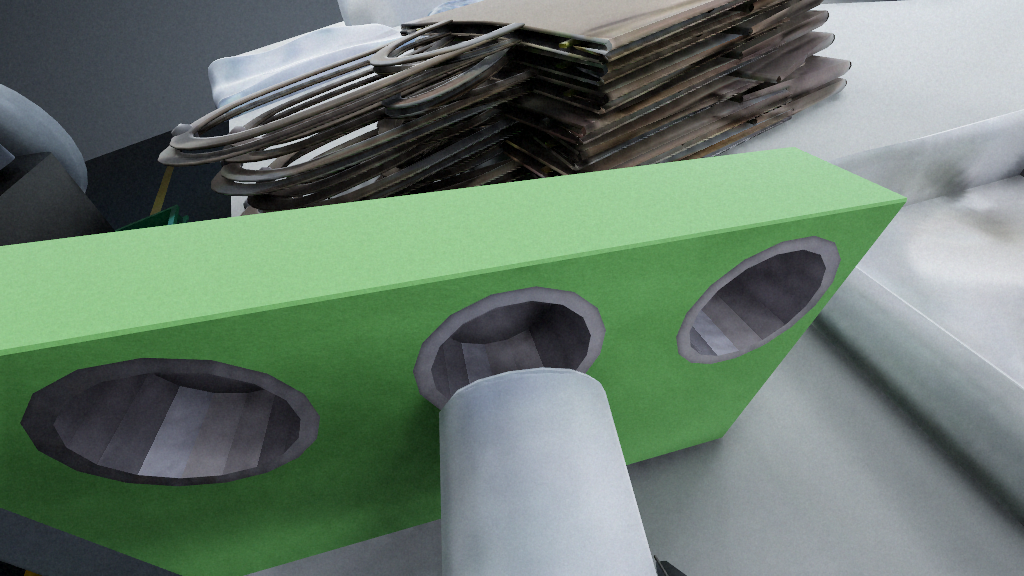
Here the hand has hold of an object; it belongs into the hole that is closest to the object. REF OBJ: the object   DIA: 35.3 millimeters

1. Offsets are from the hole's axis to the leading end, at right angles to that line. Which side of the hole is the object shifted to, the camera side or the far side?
The far side, 4 mm.

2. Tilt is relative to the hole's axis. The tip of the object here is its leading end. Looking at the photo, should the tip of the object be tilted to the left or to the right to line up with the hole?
To the left.

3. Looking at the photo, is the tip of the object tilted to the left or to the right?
To the right.

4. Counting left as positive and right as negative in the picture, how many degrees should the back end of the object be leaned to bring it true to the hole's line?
-9°

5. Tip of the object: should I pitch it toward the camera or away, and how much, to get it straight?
Away, 12°

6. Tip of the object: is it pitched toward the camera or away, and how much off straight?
Toward, 12°

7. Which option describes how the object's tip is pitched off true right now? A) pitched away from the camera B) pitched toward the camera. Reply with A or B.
B
